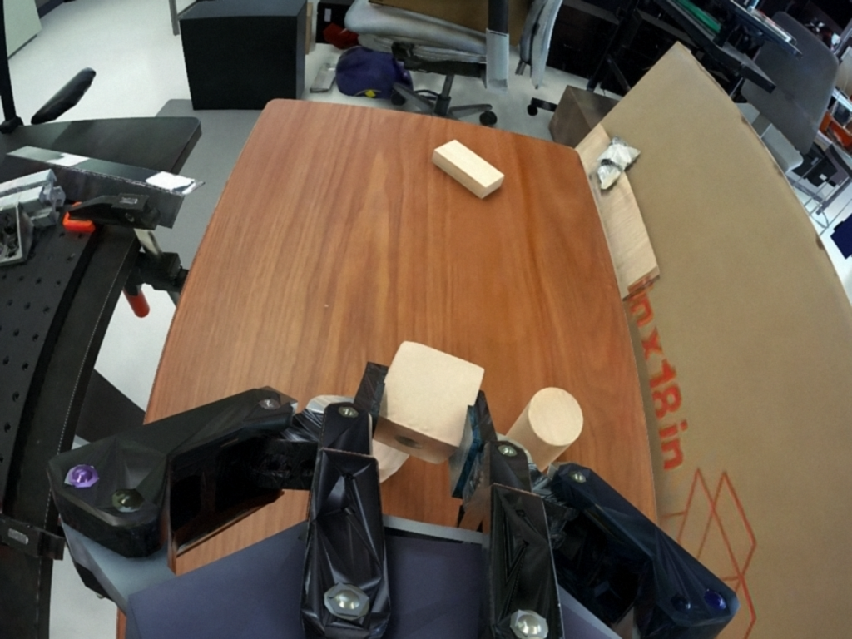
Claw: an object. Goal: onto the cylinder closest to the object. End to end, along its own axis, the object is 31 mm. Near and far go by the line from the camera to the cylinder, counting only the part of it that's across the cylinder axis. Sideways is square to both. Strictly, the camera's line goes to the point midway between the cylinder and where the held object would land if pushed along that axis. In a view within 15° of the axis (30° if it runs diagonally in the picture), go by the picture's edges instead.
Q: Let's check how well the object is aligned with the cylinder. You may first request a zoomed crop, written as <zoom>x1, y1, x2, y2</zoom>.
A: <zoom>300, 350, 460, 510</zoom>
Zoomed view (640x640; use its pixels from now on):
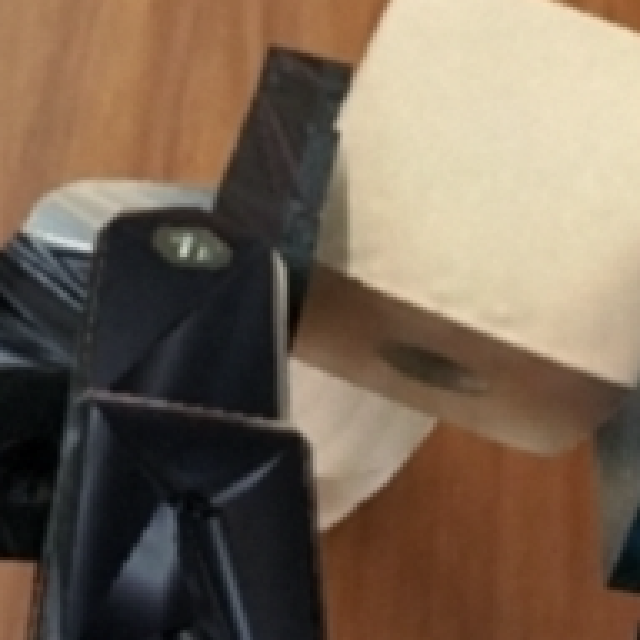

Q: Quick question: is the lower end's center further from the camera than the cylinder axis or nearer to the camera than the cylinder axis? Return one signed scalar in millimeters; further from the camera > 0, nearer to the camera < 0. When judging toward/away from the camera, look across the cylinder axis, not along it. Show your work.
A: Lower end at (458, 267), cylinder at (327, 351)
Gap along the axis ≈ 34.1 mm
Pushed straight on, it lands at (409, 353)
Its miss has a component of 34.5 px further from the camera
Scale that way ≈ 8.61 px/mm
Offset = 34.5 / 8.61 = 4.0 mm
Final answer: 4.0

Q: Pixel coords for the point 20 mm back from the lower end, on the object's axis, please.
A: (500, 198)

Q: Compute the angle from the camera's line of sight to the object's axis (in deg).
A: 19

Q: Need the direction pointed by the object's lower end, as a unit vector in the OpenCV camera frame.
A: [-0.20, 0.49, 0.85]

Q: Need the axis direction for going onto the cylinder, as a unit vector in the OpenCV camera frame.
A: [-0.18, 0.49, 0.85]

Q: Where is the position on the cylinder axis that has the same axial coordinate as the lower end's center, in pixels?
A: (360, 265)
